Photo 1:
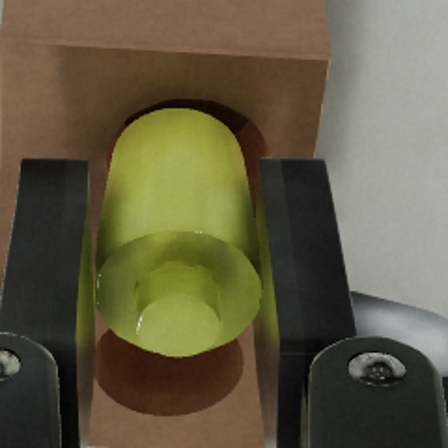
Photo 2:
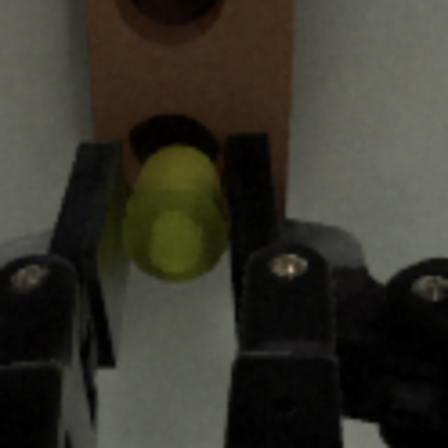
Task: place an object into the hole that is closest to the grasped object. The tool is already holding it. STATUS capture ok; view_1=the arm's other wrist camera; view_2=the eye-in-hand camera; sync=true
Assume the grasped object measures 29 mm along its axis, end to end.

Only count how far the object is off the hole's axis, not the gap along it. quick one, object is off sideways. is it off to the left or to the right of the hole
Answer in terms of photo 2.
to the right

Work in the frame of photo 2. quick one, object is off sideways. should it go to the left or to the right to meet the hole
to the left

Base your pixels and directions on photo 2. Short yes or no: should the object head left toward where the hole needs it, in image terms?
Yes

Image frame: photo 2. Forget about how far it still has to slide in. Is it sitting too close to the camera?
No

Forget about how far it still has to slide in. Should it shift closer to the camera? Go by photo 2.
Yes
